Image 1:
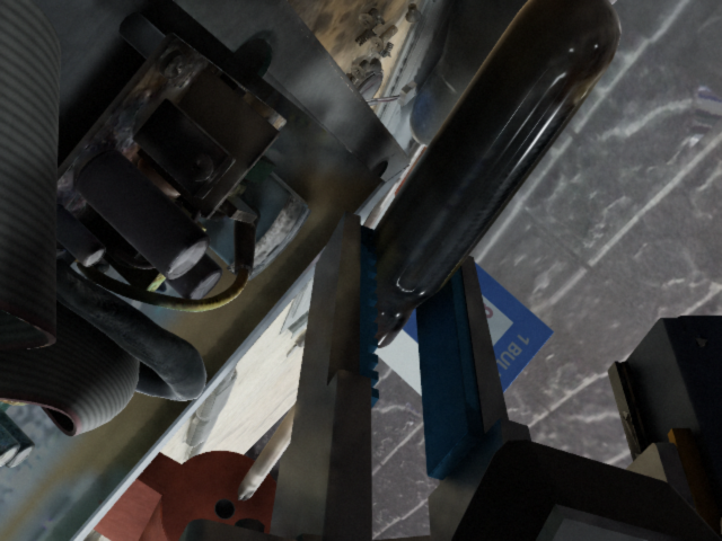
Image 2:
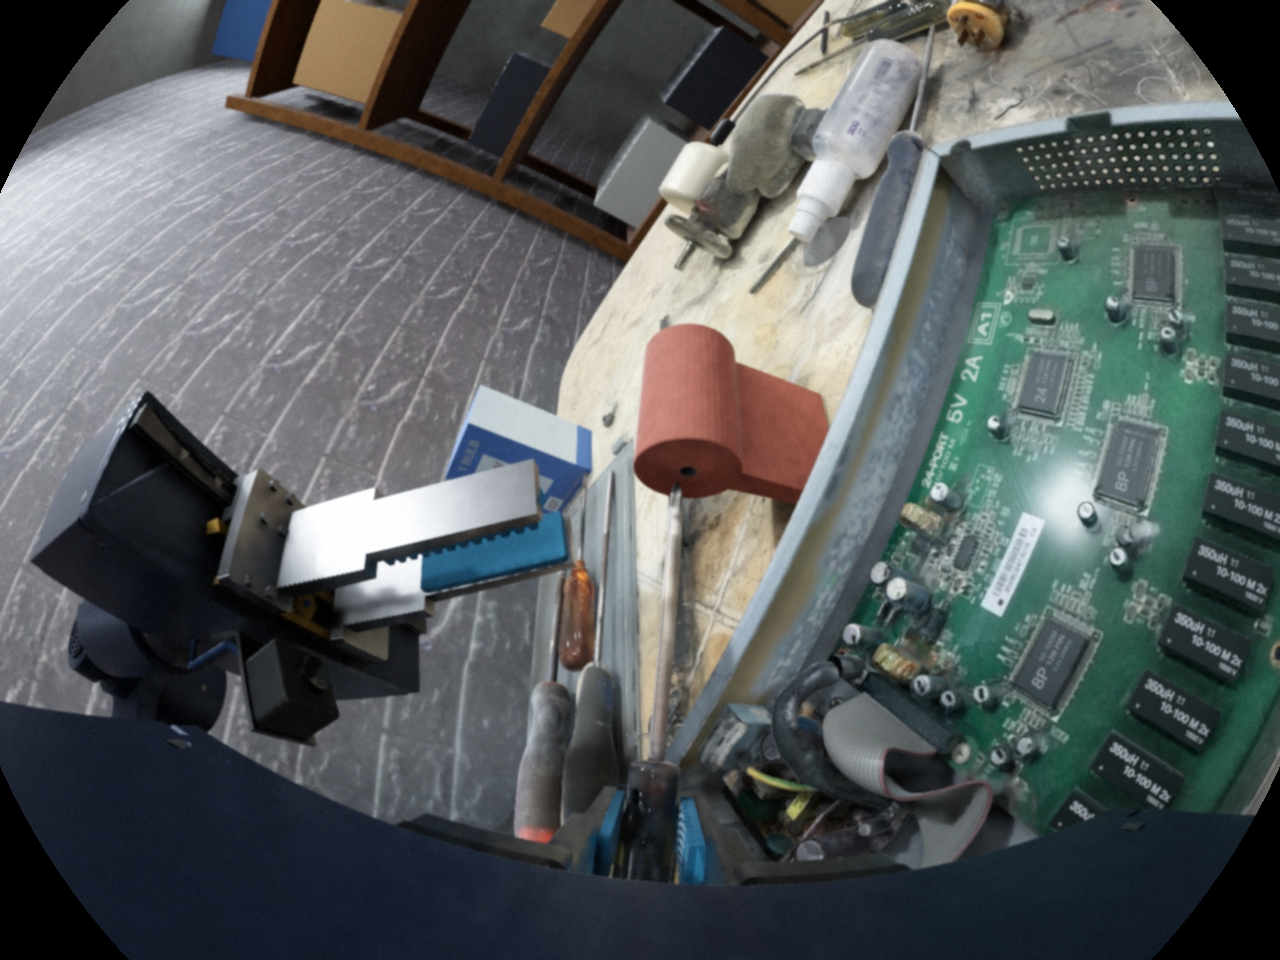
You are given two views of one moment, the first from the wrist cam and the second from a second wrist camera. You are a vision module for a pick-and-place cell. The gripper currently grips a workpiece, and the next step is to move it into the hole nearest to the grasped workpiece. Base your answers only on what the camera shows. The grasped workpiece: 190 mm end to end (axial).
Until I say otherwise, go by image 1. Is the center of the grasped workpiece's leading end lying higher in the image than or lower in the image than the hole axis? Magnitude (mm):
higher, 2.9 mm

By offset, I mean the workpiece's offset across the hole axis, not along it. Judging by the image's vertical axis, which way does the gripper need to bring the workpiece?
Down

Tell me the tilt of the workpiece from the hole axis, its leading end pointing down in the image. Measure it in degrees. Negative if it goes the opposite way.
3.5

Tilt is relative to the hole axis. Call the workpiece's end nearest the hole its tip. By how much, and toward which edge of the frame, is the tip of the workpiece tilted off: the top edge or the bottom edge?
3.5° toward the bottom edge

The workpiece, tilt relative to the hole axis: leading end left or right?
left

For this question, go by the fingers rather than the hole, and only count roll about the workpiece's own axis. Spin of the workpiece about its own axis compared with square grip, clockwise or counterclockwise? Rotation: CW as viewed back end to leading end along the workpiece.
counterclockwise
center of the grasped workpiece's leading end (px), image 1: (239,498)
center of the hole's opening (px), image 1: (224,509)
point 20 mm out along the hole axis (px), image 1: (241,485)
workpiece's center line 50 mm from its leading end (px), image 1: (293,423)
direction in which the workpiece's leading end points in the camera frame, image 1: [-0.40, 0.61, 0.68]
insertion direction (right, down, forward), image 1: [-0.37, 0.57, 0.73]
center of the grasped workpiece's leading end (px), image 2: (677,482)
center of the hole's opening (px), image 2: (688,471)
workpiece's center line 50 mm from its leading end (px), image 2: (667,615)
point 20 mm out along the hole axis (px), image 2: (686,519)
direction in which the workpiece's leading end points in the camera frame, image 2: [0.09, -0.88, 0.47]
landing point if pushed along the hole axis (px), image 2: (677,475)
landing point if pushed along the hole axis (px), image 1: (237,502)

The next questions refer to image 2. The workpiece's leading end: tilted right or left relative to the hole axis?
right

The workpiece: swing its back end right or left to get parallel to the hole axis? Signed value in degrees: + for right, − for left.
1.5
